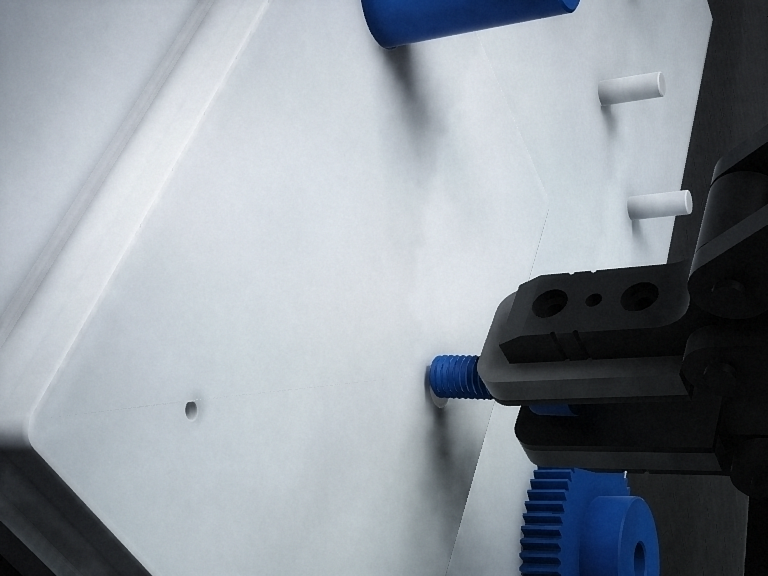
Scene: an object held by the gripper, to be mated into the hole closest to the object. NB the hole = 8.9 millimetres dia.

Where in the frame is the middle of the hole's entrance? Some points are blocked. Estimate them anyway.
(440, 383)

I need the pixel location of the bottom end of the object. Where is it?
(439, 376)

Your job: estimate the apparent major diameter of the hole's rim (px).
47 px

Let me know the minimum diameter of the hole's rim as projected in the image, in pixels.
20 px

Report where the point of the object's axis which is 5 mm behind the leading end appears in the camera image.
(463, 376)

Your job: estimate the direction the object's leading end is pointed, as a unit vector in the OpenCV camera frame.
[-0.86, 0.01, 0.52]

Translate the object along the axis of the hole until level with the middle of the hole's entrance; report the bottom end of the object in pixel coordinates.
(432, 376)

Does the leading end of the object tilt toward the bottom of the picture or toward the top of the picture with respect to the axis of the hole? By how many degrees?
Up, 4 degrees

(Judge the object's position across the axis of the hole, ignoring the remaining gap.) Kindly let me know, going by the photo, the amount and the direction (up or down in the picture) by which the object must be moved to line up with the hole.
Down, 1.4 mm

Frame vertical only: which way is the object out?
Toward the top

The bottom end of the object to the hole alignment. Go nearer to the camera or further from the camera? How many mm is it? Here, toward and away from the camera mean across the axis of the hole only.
Further, 3.5 mm

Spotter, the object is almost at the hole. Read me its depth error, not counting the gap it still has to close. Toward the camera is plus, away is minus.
+3.5 mm

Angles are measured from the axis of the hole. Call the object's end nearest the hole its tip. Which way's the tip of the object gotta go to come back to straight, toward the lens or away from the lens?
Toward

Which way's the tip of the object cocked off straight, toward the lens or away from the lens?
Away
